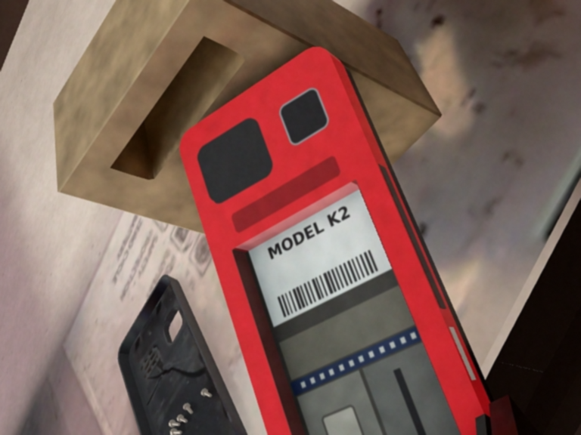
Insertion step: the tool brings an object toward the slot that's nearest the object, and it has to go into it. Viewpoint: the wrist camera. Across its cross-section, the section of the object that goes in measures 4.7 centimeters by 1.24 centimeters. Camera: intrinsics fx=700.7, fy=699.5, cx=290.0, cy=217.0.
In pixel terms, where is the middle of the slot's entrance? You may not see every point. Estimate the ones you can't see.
(175, 115)
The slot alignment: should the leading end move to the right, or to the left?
Left
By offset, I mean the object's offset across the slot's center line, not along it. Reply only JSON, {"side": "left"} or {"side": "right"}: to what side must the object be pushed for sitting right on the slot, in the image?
{"side": "left"}
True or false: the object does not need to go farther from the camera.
False
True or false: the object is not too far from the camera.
True
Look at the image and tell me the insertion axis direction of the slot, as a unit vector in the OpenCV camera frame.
[-0.25, -0.74, 0.63]
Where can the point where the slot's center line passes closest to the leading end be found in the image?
(179, 129)
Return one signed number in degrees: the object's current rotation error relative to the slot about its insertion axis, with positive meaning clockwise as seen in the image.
14
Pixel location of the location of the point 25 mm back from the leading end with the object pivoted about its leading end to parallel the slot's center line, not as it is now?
(282, 166)
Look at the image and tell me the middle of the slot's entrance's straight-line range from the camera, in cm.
18.8 cm
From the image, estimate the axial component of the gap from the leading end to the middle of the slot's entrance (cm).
0.59
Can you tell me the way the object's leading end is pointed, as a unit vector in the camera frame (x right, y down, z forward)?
[-0.32, -0.88, 0.36]
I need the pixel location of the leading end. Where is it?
(258, 98)
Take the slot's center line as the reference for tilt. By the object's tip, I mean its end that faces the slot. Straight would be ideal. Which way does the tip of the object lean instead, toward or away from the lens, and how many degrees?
Toward the lens, 18°
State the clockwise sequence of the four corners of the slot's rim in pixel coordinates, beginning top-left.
(203, 35), (247, 57), (152, 181), (109, 167)
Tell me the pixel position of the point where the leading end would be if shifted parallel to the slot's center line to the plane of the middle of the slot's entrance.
(254, 84)
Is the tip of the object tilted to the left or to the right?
The tip is tilted to the left.
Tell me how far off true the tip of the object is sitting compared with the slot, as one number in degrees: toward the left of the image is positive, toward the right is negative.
3°
